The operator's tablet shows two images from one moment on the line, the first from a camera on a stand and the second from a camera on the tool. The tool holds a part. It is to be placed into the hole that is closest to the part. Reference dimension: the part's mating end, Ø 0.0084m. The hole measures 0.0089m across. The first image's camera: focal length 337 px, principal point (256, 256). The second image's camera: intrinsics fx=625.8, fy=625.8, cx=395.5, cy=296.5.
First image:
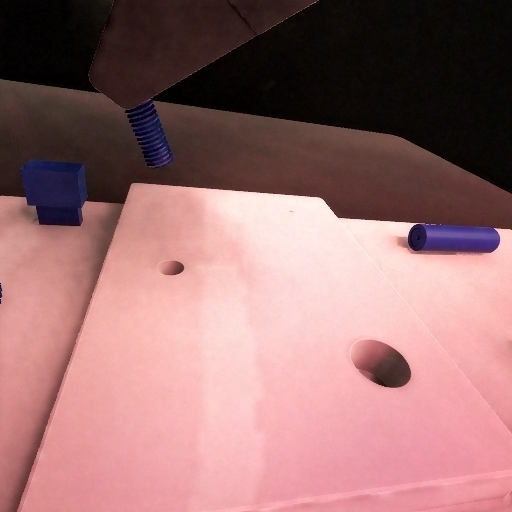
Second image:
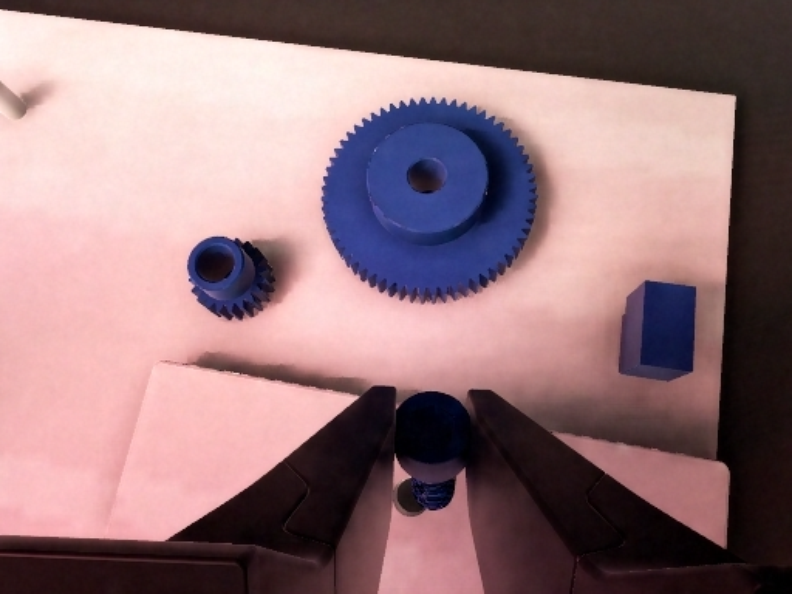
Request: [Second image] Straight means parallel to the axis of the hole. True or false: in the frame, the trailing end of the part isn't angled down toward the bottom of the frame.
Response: True
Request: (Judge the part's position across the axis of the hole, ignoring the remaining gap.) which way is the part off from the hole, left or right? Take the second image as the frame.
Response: right
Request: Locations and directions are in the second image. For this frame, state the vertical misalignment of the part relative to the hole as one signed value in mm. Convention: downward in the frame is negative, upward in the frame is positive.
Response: +3 mm
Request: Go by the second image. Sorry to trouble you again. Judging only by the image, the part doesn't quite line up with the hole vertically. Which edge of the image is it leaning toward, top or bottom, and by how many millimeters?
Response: Top, 3 mm
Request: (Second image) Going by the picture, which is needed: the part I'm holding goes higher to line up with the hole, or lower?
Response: lower
